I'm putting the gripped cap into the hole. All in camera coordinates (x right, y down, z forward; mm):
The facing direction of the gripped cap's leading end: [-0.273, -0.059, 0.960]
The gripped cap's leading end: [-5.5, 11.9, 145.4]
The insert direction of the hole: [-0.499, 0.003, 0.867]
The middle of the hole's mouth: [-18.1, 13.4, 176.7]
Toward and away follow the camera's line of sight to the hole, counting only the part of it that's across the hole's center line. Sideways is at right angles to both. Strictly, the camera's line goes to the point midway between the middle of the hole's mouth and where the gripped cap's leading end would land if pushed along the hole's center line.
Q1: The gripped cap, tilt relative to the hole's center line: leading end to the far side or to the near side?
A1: Far side

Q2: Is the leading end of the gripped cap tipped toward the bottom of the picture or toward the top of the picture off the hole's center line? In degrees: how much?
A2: Up, 6°

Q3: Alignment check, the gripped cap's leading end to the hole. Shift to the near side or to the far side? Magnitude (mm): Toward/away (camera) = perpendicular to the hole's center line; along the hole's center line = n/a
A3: Far side, 4.9 mm

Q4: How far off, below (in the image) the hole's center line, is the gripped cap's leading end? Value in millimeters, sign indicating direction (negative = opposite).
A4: -0.6
